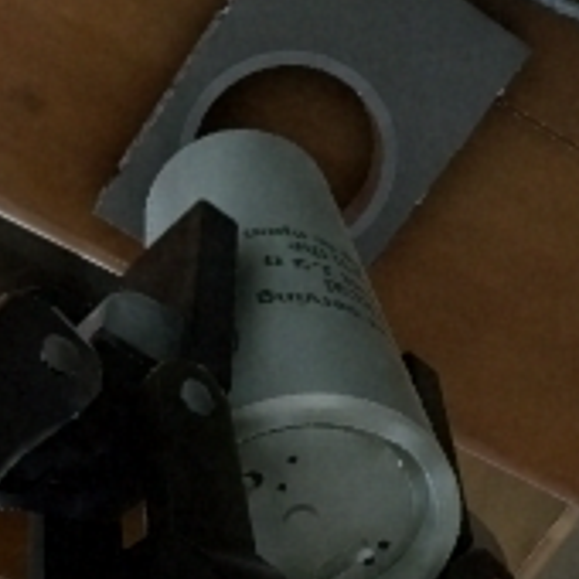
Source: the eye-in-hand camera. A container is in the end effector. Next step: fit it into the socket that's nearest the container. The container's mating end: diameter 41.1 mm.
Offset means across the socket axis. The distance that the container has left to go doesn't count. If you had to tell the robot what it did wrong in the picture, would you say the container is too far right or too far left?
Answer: I'd say it's too far left.

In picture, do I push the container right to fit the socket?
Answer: Yes

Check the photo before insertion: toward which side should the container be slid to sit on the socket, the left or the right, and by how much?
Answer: The right, 14.2 mm

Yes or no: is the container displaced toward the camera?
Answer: No

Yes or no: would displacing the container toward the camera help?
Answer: Yes

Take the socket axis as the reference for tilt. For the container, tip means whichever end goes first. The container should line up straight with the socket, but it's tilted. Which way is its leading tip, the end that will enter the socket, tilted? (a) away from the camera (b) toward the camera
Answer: b

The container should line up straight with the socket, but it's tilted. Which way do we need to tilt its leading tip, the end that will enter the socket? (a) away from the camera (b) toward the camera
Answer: a
